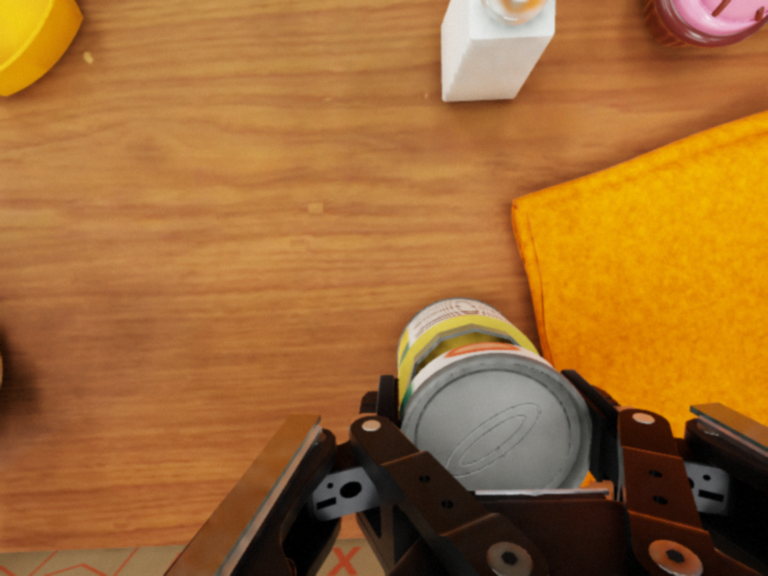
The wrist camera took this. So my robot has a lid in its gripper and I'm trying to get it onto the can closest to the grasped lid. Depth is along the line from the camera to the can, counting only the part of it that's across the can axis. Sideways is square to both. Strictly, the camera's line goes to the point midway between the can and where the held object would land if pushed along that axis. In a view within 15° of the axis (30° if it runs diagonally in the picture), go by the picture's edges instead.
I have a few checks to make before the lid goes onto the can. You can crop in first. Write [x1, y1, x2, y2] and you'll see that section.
[330, 220, 650, 540]
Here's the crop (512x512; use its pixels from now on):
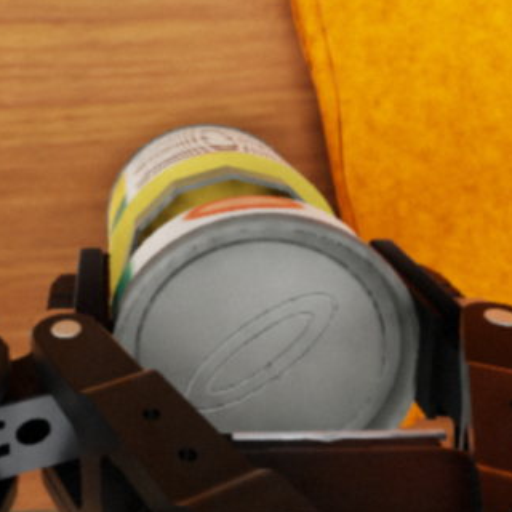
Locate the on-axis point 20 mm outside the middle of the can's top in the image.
[248, 316]
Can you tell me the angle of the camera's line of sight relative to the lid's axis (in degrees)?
33°
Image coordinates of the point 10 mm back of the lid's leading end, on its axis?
[259, 354]
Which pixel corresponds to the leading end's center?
[249, 328]
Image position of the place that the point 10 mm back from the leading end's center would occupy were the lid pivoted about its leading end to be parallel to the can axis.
[259, 350]
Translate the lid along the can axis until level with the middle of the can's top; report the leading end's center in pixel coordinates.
[232, 289]
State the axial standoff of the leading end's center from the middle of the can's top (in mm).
21.2 mm
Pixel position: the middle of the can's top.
[232, 280]
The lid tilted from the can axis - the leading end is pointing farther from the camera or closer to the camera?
closer
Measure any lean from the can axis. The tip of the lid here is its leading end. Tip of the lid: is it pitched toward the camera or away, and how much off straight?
Toward, 4°
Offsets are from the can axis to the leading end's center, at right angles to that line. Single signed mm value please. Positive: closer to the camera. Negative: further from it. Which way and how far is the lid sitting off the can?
-2.1
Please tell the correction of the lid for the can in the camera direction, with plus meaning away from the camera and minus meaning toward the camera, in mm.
-2.1 mm
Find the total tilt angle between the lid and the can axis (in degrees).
5°
